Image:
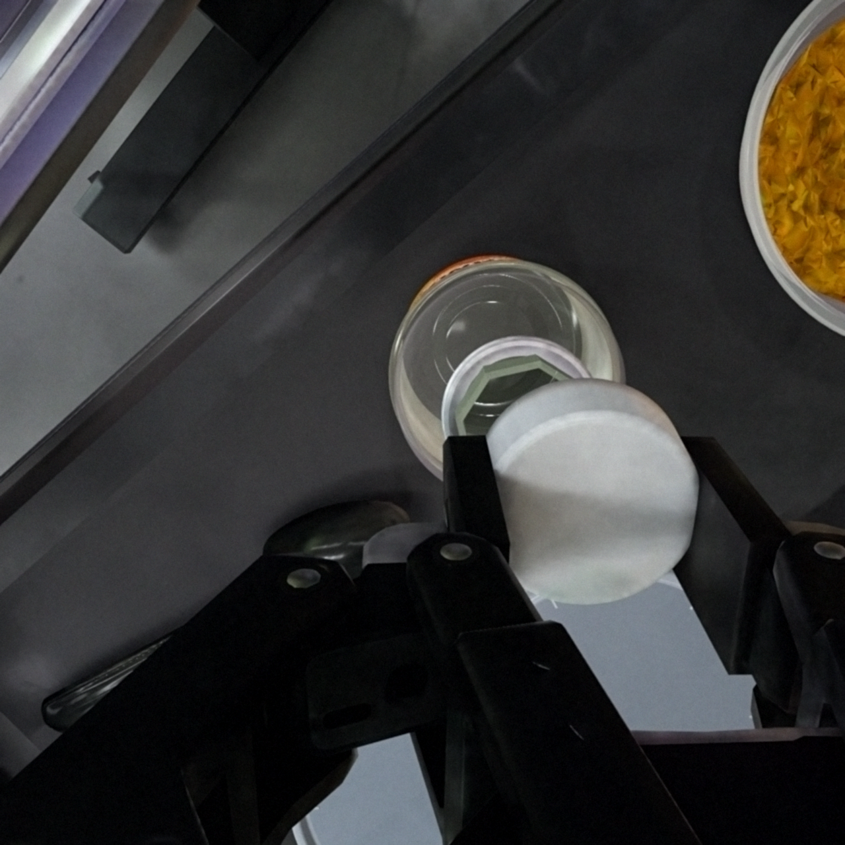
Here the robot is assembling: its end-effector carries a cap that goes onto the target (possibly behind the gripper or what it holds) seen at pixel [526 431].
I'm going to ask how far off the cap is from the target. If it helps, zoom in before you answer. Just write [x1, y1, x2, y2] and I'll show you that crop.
[380, 300, 730, 650]
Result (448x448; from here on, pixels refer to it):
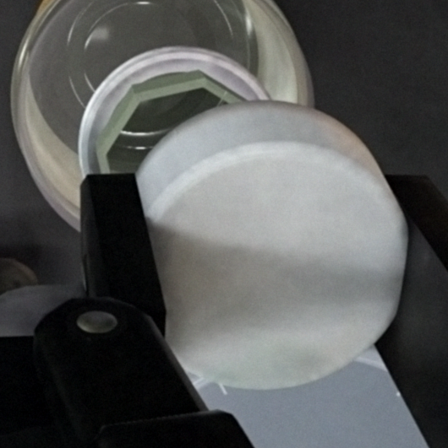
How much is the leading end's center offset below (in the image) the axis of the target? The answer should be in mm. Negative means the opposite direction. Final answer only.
-0.6
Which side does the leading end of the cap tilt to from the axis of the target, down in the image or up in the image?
Up
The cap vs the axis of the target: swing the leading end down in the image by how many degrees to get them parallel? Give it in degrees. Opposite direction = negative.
+12
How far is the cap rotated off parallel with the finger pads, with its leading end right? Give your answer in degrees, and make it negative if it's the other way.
+1
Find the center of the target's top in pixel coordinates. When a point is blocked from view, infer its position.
[187, 168]
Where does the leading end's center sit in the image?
[254, 222]
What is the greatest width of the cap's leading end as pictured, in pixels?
267 px
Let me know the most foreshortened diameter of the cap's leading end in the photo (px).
235 px
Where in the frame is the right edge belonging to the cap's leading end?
[387, 221]
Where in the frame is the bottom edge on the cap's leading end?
[246, 336]
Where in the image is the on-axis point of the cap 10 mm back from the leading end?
[266, 258]
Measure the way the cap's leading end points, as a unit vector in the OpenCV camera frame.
[-0.01, -0.40, 0.92]
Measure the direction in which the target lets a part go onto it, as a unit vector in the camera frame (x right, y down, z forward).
[0.01, -0.20, 0.98]
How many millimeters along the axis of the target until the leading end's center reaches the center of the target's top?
Hard to tell when looking along the axis: probably 34 to 55 mm. A look from the side would help.
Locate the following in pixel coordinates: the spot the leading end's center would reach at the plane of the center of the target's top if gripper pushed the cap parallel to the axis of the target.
[221, 164]
